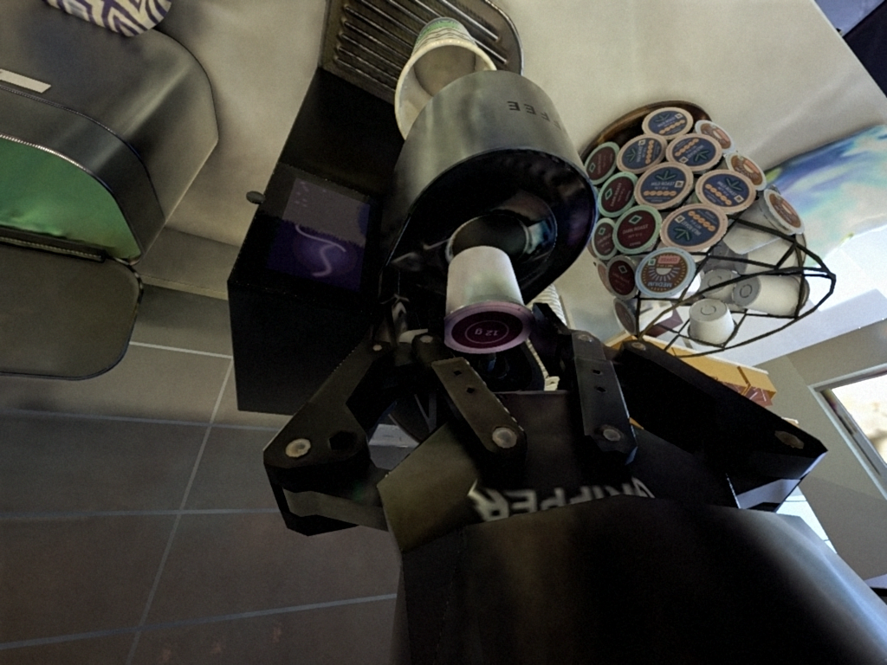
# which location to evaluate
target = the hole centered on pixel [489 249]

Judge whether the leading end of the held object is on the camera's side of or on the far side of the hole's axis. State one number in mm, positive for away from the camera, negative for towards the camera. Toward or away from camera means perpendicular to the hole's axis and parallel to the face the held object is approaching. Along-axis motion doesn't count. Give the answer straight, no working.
-7

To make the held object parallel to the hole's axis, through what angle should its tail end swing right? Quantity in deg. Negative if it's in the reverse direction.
1
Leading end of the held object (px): (479, 268)
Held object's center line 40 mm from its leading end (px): (486, 324)
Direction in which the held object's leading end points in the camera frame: [-0.03, -0.85, 0.52]
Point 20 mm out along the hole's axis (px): (493, 273)

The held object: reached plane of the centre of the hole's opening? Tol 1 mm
No
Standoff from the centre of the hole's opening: 21 mm
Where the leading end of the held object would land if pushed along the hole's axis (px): (475, 244)
